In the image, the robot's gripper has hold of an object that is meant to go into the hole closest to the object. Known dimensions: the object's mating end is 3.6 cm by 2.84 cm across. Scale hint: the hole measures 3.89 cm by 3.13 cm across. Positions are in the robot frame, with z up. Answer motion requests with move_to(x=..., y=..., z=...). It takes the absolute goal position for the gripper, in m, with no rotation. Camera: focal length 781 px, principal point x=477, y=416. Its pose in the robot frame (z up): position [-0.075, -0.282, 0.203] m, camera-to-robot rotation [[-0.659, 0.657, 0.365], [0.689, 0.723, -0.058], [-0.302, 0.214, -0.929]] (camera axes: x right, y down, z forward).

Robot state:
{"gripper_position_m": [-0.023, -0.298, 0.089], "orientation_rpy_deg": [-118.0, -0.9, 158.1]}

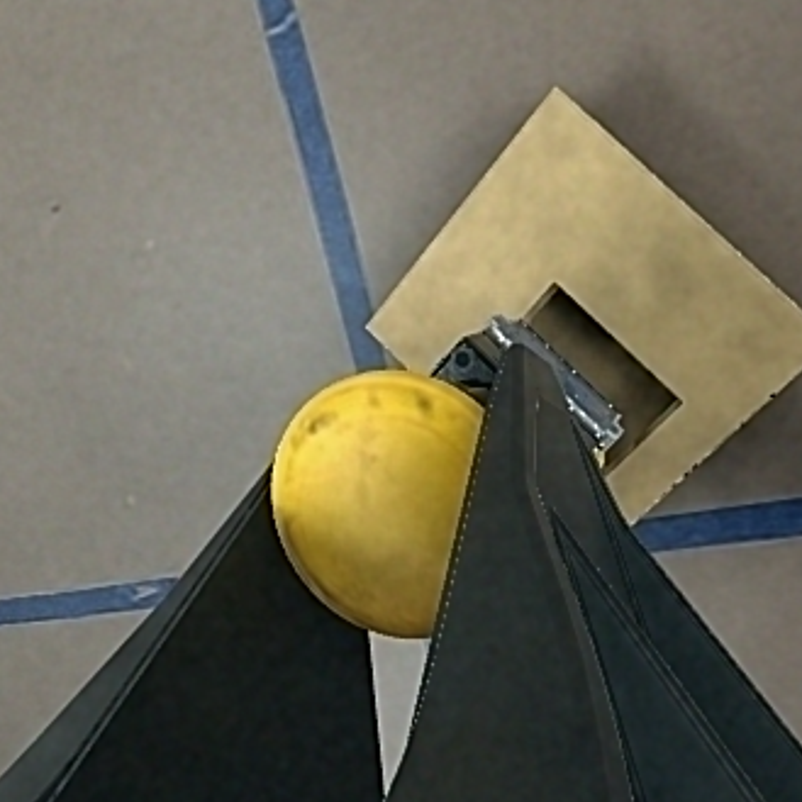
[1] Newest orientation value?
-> [-118.0, -0.9, 158.1]

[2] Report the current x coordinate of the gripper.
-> -0.023

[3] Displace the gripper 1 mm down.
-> move_to(x=-0.023, y=-0.298, z=0.088)

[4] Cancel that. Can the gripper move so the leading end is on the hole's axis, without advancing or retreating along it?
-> move_to(x=-0.032, y=-0.295, z=0.089)
